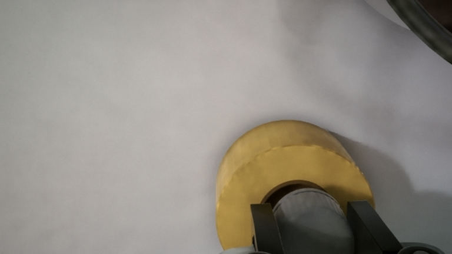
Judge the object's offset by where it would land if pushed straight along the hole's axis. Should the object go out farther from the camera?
Yes
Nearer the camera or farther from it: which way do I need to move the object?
Farther from it.
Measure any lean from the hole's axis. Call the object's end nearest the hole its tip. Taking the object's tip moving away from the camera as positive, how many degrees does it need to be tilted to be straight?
-4°
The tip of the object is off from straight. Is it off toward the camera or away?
away
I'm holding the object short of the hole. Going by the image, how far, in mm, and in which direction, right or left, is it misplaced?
3 mm, right
